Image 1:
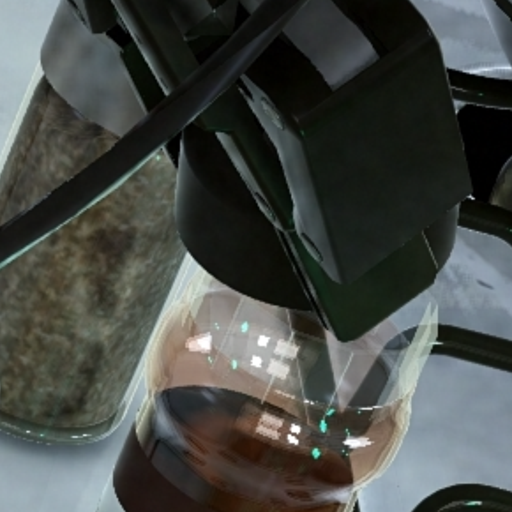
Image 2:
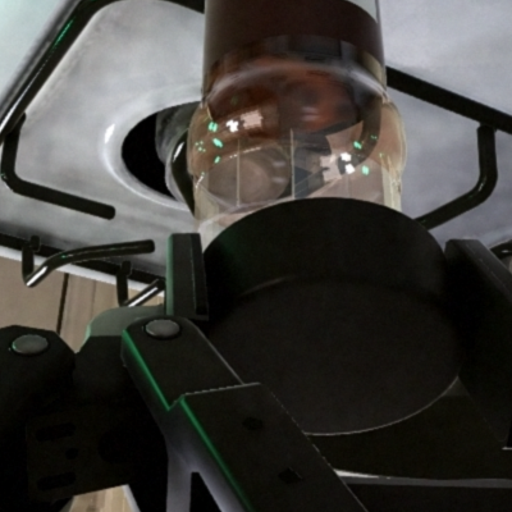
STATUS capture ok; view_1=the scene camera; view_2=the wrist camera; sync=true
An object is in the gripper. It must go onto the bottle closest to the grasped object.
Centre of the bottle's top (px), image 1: (325, 281)
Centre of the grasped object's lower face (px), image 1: (315, 220)
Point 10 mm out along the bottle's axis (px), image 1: (345, 236)
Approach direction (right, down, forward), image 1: [-0.36, 0.80, 0.48]
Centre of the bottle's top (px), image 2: (295, 245)
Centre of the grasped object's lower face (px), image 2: (317, 286)
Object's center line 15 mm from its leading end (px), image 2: (325, 347)
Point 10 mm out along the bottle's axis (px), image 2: (296, 289)
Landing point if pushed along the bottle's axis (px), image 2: (315, 235)
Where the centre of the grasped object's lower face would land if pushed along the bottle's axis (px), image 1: (292, 271)
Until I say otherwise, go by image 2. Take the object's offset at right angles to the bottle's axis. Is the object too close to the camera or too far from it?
Too close
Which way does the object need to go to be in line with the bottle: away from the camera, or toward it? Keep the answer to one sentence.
It needs to go away from the camera.
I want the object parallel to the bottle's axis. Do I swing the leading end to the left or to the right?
Right
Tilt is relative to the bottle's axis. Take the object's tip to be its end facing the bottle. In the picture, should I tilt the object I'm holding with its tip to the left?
No
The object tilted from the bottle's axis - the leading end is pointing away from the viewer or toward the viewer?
Away
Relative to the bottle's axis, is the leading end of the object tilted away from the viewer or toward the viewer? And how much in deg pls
Away, 18°
